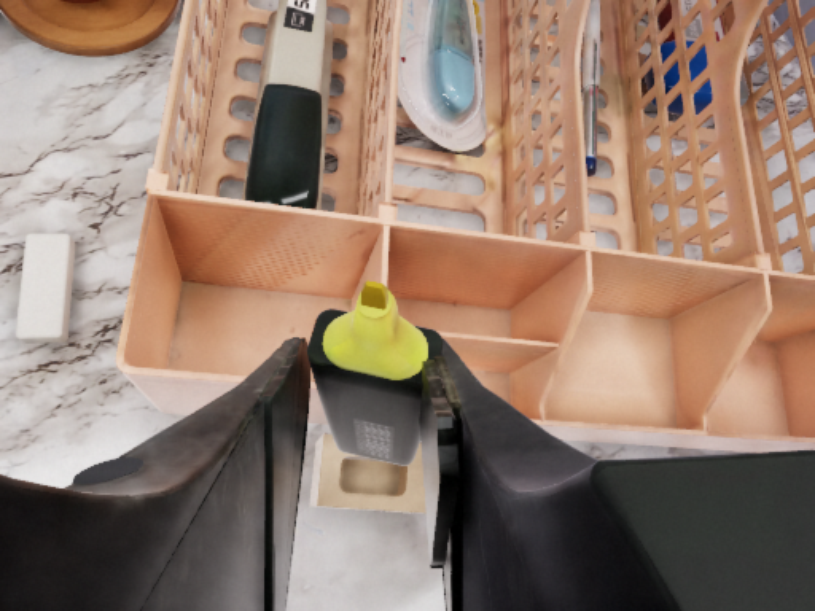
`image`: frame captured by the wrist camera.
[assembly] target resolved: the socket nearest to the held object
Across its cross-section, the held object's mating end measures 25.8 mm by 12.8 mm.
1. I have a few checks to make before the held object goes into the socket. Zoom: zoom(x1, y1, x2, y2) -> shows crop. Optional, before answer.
zoom(200, 250, 540, 590)
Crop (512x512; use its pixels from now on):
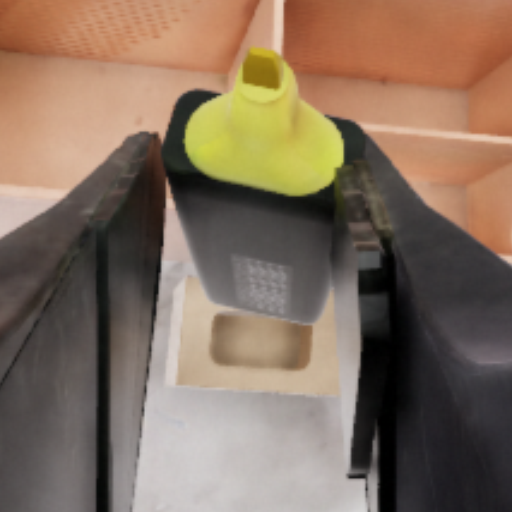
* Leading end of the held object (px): (267, 288)
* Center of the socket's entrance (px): (261, 340)
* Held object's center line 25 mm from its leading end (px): (266, 252)
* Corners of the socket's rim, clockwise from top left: (213, 308), (313, 316), (310, 371), (208, 364)
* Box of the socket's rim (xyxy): [208, 308, 313, 371]
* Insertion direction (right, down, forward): [-0.23, 0.30, 0.93]
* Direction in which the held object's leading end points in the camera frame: [-0.04, 0.47, 0.88]
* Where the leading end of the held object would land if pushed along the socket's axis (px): (226, 310)
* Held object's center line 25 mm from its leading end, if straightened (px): (292, 275)
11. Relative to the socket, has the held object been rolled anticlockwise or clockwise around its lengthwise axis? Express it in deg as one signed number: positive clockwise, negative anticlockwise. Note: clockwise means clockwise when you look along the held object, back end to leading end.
10
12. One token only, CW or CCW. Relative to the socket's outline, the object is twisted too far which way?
CW
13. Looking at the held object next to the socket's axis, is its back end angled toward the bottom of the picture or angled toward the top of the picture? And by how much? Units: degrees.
Up, 10 degrees
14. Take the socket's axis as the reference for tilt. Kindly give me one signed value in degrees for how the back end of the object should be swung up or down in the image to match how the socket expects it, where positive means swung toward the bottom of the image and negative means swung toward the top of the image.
+10°
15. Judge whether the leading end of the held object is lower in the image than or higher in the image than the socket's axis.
Higher
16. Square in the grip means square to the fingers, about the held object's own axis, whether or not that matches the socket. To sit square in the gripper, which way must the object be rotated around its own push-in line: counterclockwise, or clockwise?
It must be rotated counterclockwise, by 13 degrees.
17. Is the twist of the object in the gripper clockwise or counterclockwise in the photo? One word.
clockwise
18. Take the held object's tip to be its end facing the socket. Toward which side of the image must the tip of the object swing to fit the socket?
Left
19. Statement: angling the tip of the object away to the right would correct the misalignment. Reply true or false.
false
